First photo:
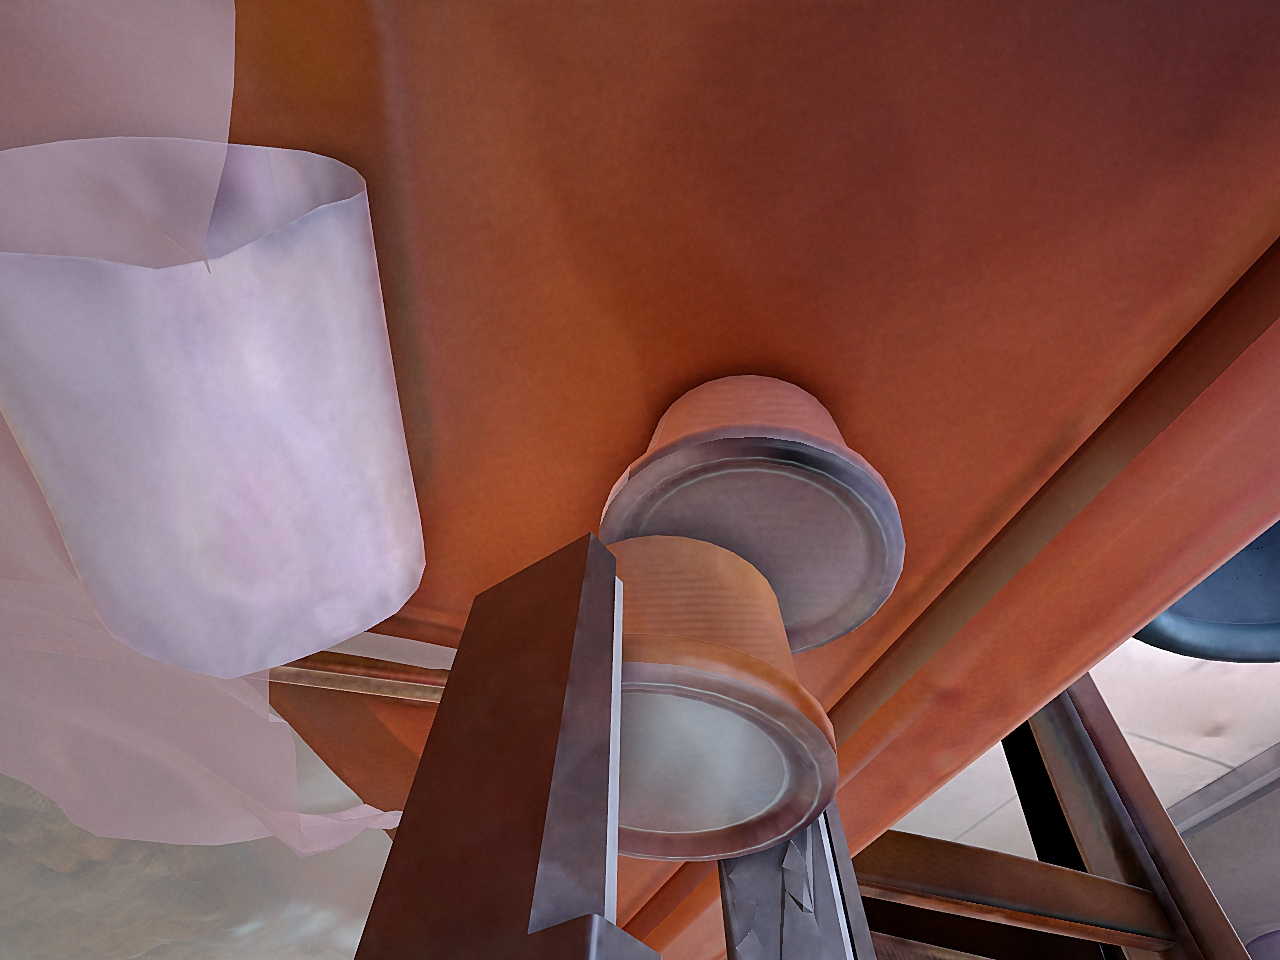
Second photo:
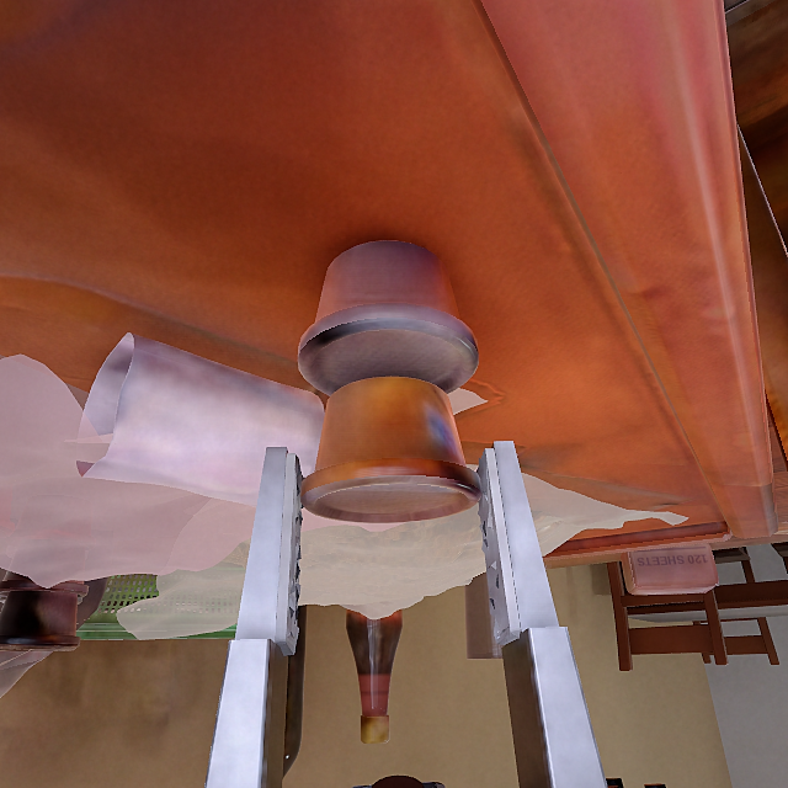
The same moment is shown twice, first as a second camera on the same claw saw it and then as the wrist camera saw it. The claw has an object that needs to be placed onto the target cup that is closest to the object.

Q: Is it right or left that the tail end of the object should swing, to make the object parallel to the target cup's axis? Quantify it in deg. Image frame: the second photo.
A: 1 degree left

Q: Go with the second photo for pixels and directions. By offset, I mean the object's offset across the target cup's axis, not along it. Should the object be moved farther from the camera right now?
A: No

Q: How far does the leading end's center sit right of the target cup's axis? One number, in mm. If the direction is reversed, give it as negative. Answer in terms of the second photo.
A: -0.3

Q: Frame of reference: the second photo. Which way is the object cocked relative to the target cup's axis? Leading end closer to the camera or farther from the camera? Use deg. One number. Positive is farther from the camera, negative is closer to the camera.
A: -1

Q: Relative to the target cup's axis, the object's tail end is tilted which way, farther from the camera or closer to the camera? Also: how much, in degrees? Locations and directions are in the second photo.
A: 1 degree farther
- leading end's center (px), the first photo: (669, 608)
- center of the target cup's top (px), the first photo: (747, 566)
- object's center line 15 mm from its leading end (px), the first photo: (661, 700)
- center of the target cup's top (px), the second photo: (388, 370)
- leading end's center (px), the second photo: (388, 401)
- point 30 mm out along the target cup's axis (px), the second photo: (391, 500)
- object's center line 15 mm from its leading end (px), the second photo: (389, 459)
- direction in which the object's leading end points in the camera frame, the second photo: [-0.03, -0.91, 0.42]
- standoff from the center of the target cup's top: 1.9 mm
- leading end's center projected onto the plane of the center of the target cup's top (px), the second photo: (387, 394)
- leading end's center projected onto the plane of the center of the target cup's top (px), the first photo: (670, 598)

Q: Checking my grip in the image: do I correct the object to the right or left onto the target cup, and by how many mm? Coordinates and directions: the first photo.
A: Right, 10.5 mm

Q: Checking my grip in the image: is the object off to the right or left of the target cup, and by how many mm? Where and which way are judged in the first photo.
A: Left, 10.5 mm

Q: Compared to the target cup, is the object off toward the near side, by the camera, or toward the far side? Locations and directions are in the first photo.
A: Toward the far side, 7.0 mm.

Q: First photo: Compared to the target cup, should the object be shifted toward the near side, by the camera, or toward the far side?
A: Toward the near side, 7.0 mm.
